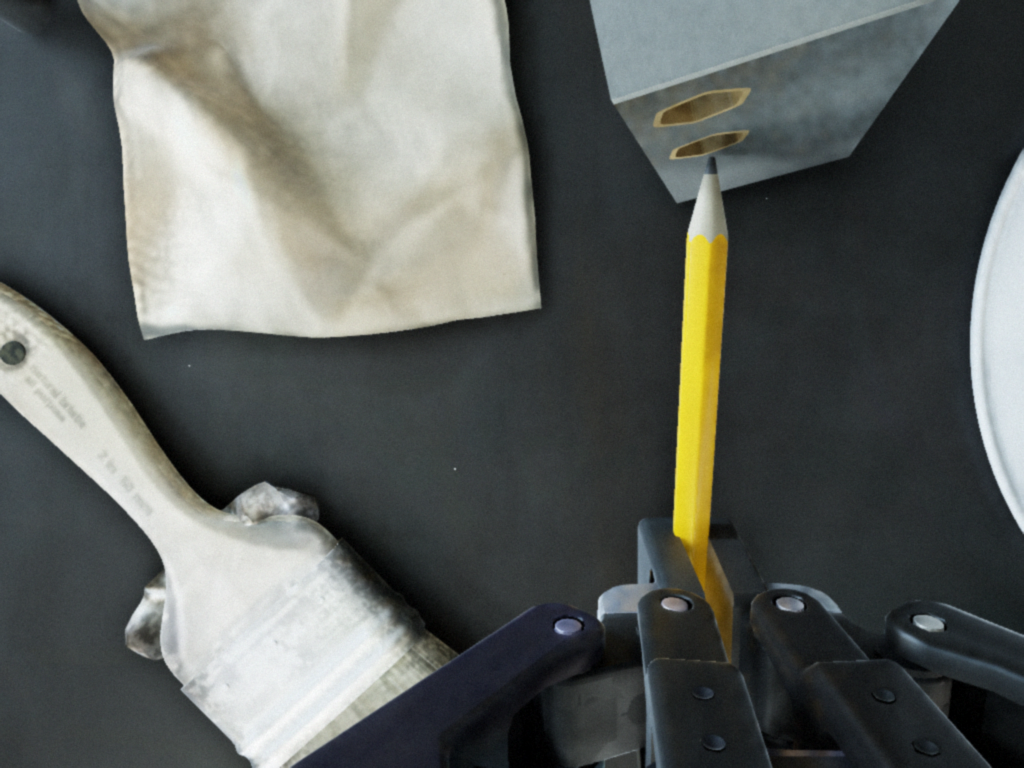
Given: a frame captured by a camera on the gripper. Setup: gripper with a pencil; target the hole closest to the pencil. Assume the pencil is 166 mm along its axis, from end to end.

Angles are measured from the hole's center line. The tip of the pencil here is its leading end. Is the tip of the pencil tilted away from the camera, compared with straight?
No
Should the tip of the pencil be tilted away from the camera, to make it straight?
Yes
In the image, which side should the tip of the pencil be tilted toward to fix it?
Left
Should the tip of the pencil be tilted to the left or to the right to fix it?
The tip should be tilted to the left.
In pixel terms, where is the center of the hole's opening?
(708, 145)
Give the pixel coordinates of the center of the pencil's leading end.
(711, 156)
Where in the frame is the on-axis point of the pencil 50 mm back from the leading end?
(697, 416)
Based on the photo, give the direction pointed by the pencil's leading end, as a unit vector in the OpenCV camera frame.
[-0.03, -0.95, -0.32]
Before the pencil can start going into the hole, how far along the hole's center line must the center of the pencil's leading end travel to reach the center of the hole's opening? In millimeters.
2.1 mm
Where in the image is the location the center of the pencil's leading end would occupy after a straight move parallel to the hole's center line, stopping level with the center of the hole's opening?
(709, 144)
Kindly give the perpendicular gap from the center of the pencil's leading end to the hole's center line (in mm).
0.2 mm
